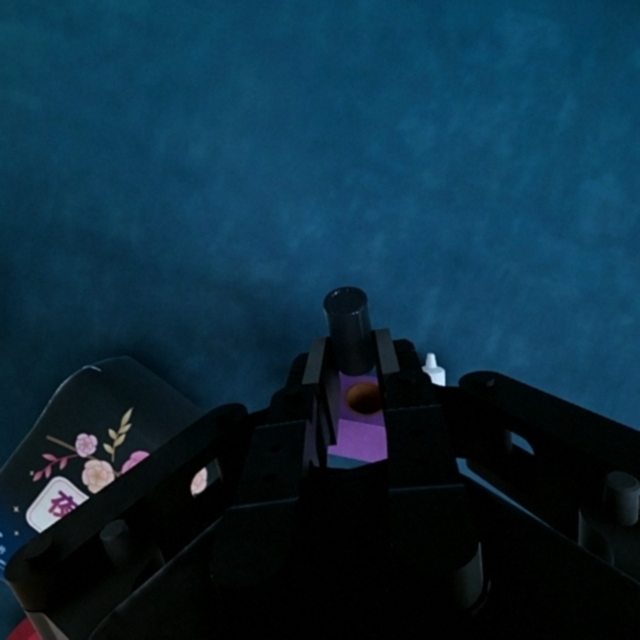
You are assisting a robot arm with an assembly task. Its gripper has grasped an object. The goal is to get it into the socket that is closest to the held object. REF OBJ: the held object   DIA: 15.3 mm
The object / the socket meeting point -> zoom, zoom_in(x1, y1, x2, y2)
zoom_in(290, 260, 470, 440)
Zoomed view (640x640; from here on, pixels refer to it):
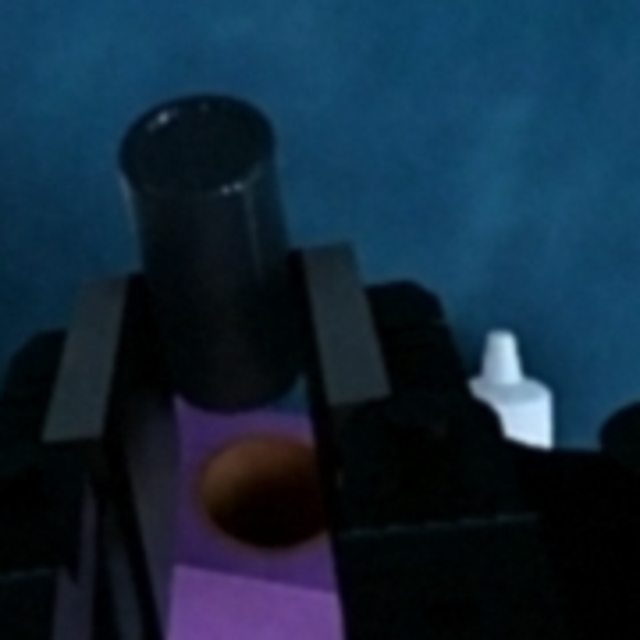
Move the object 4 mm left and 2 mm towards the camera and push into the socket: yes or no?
No. That move goes the wrong way. Tilt the object's rear end 6 deg right and 4 deg away from the camera, pivoting on its leading end. Move the object 4 mm right and 2 mm towards the camera. Then guide it straight in.
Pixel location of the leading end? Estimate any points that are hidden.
(234, 360)
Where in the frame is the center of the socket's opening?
(271, 491)
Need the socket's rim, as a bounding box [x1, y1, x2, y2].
[201, 438, 342, 548]
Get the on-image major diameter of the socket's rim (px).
141
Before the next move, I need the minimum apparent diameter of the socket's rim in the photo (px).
108
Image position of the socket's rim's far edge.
(270, 438)
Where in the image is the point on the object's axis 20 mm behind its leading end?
(211, 228)
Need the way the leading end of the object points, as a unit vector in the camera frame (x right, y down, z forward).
[0.17, 0.72, 0.67]
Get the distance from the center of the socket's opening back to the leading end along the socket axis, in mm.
19
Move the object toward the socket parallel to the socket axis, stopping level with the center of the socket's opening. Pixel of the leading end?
(236, 476)
